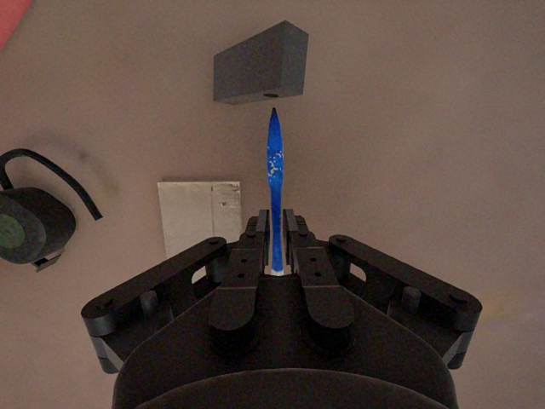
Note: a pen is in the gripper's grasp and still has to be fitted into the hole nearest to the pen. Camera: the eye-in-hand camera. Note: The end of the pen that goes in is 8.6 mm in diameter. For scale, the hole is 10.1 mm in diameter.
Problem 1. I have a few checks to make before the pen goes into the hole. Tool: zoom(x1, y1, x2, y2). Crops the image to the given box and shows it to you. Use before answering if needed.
zoom(230, 70, 330, 170)
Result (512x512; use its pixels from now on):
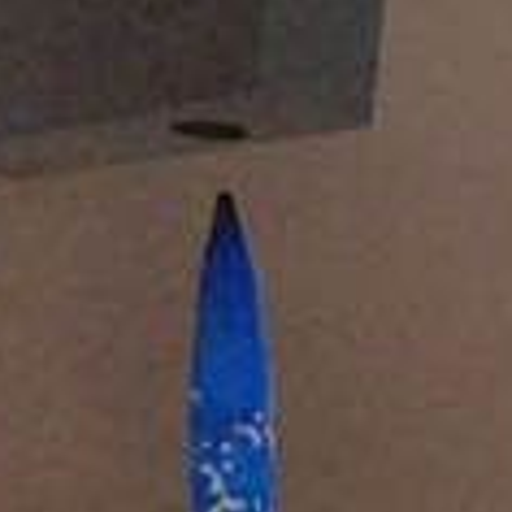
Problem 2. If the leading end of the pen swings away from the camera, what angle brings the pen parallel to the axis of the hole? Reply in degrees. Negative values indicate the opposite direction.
1
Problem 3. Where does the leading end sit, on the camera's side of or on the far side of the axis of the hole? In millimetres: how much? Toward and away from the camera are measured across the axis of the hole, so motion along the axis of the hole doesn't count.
Hard to tell from this view: probably between 10.0 mm to the camera's side and 0.0 mm. I'd look again from closer, or from another side.
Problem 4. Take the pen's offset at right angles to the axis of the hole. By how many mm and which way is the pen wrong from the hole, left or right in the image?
2.4 mm right
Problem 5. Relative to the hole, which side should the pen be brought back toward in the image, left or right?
Left
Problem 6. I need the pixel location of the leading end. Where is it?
[224, 191]
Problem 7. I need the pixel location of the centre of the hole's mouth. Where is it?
[209, 130]
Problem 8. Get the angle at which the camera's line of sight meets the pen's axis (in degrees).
81
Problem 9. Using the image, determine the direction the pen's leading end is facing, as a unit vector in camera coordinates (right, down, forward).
[-0.02, -0.97, -0.25]
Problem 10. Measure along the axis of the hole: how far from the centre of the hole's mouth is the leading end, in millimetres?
7.4 mm
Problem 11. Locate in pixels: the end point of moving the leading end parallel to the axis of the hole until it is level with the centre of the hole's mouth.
[229, 125]
